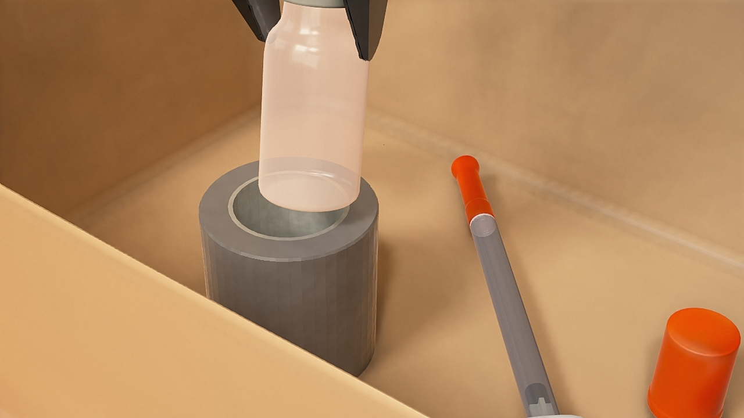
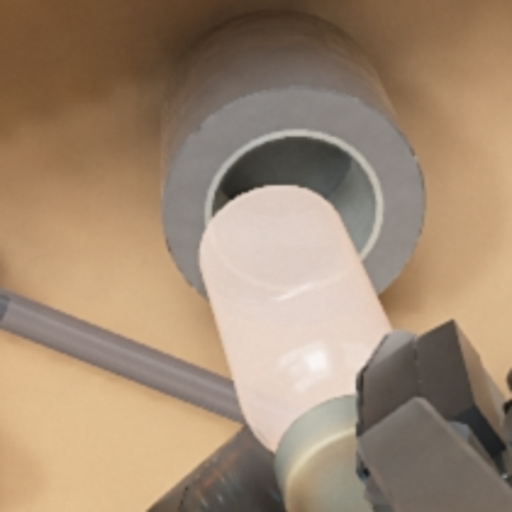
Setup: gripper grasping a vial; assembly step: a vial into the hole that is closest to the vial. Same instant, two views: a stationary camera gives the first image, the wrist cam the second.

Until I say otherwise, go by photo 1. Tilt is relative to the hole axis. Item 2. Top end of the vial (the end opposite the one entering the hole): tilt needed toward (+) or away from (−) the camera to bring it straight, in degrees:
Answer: 12°
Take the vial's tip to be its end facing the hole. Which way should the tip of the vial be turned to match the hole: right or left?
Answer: Right
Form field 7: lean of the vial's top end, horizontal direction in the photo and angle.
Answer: Right, 5°
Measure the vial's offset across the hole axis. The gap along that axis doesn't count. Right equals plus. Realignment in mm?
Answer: -5 mm
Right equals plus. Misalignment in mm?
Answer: 5 mm
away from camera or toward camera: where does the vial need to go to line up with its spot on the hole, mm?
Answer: away from camera, 2 mm
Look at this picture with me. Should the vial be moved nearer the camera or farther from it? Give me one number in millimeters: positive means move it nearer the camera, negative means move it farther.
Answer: -2 mm
